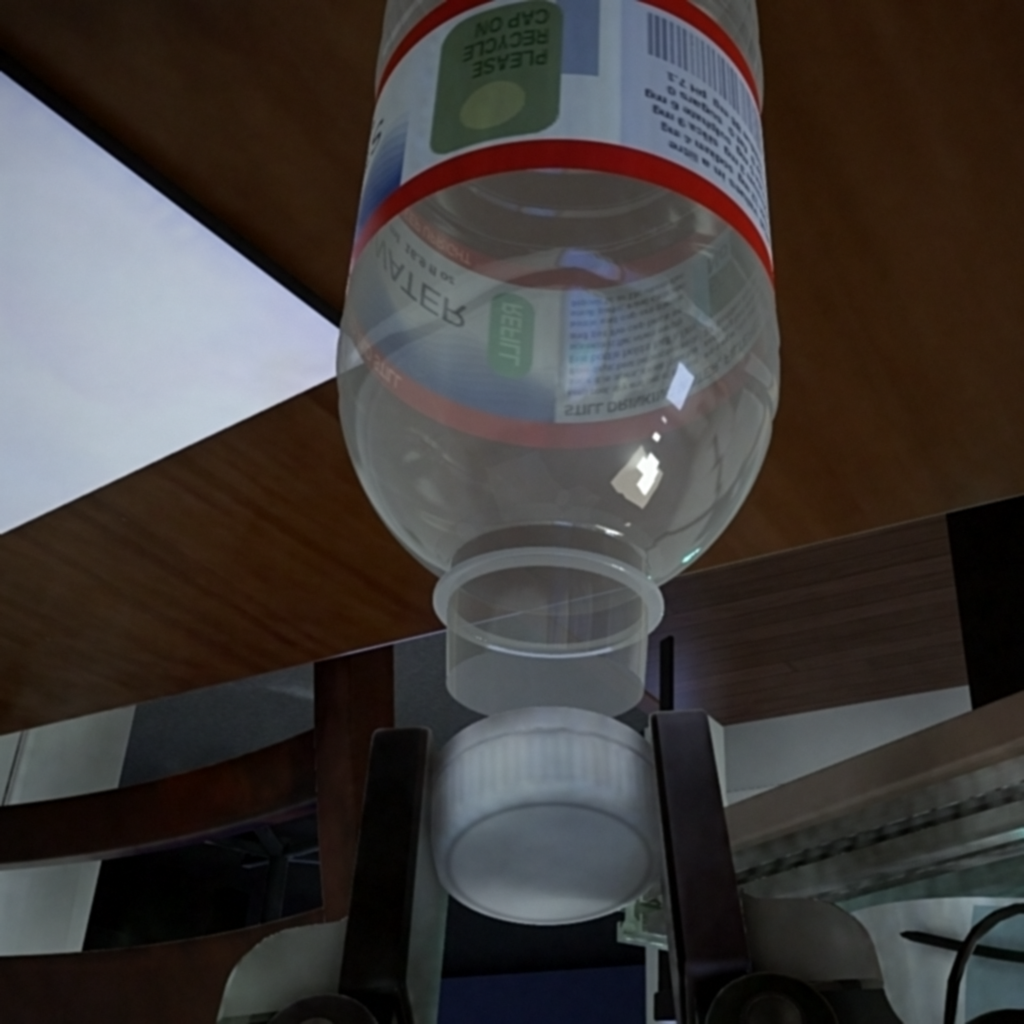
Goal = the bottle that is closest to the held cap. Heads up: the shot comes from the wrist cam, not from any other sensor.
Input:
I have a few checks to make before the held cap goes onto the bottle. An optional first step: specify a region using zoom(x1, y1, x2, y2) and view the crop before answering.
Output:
zoom(350, 570, 730, 950)
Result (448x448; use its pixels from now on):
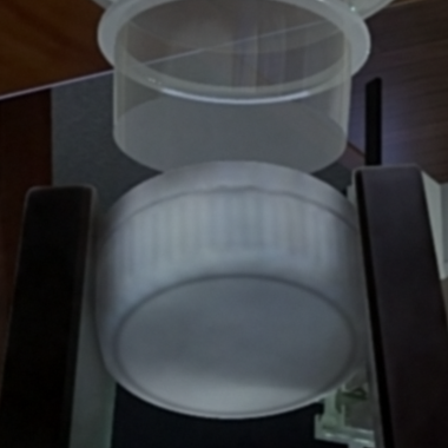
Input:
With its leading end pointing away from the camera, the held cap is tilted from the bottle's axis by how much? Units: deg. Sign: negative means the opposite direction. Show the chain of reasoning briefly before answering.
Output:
If it were straight, the held cap would be seen about 71° from end-on
It's seen about 53° from end-on
Its back end leans 71 - 53 = 18° closer to the camera, so its leading end points farther from the camera
Answer: 18
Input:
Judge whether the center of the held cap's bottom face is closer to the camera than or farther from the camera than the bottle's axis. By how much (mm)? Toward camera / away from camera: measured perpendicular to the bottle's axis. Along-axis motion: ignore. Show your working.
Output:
Leading end at (231,250), bottle at (229,140)
Gap along the axis ≈ 10.3 mm
Pushed straight on, it lands at (234,157)
Its miss has a component of 17.3 px farther from the camera
Scale that way ≈ 3.62 px/mm
Offset = 17.3 / 3.62 = 4.8 mm
Answer: 4.8 mm farther
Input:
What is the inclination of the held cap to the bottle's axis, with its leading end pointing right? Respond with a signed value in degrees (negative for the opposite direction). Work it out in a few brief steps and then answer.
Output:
Leading end at (231,250)
10 mm back along its center line: (234,332)
If it were straight, that would be at (227,346)
The difference has a component of 5.5 px right
At about 10.05 px/mm, that's 5.5 / 10.05 = 0.5 mm
Its back end leans asin(0.5 / 10) = 3° that way, so its leading end points left
Answer: -3
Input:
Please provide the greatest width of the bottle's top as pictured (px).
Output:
235
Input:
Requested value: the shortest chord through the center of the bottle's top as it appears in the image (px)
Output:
92
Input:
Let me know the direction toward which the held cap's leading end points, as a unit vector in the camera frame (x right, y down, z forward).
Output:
[-0.01, -0.65, 0.76]
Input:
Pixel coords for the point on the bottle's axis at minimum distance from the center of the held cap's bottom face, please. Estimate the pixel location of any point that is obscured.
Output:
(225,234)
